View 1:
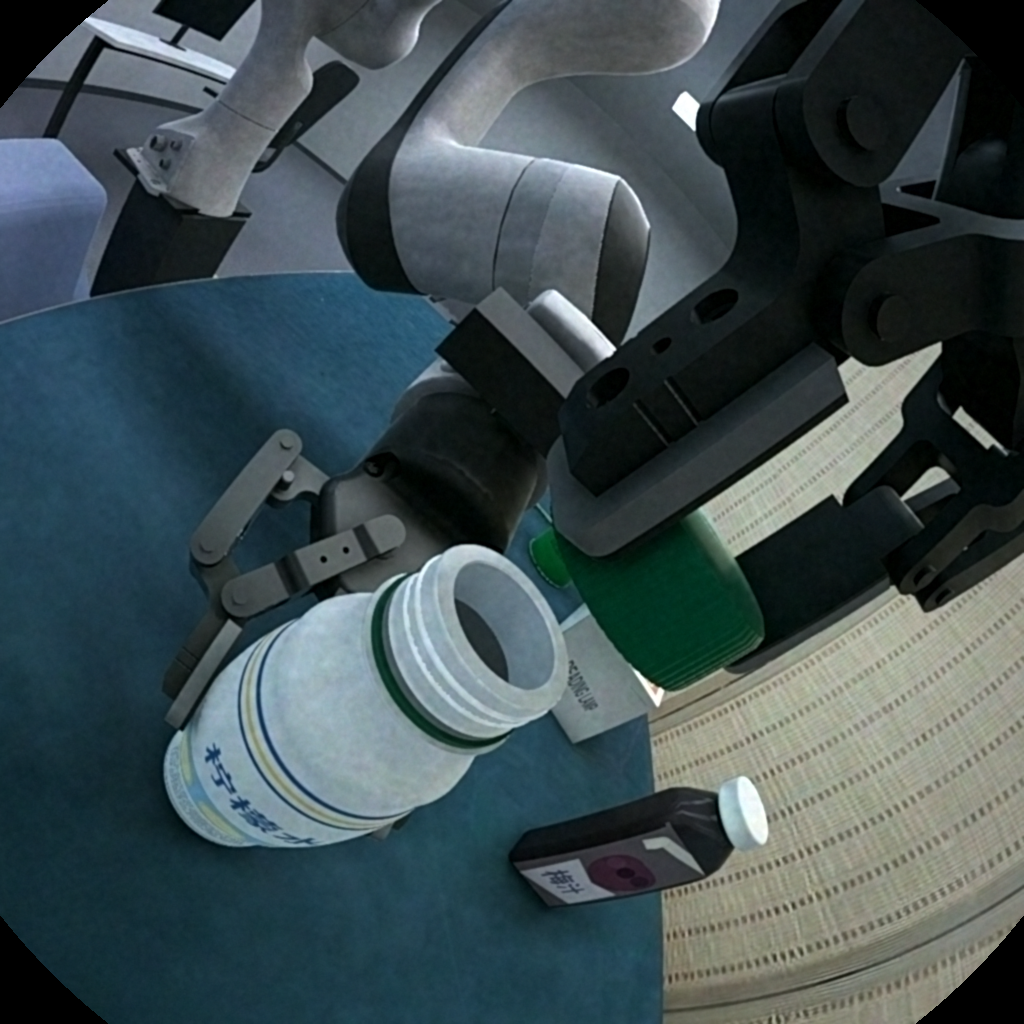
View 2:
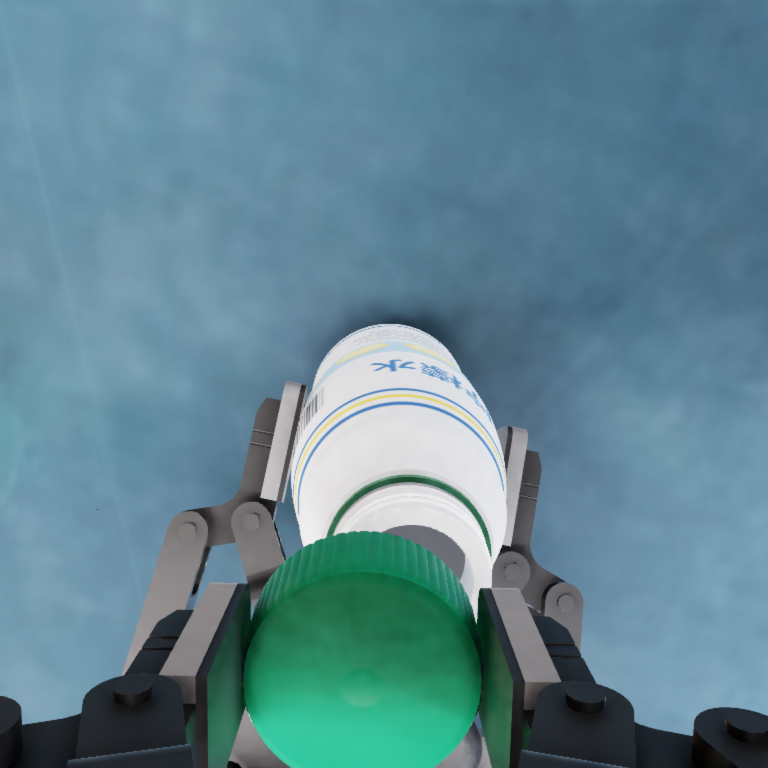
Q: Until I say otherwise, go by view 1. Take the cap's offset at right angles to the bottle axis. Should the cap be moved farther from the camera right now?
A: No

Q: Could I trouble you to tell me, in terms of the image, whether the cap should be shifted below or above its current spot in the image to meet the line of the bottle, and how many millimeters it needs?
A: Above, 5.5 mm

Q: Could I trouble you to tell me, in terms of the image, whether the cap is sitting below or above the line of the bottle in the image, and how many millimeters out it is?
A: Below, 5.5 mm
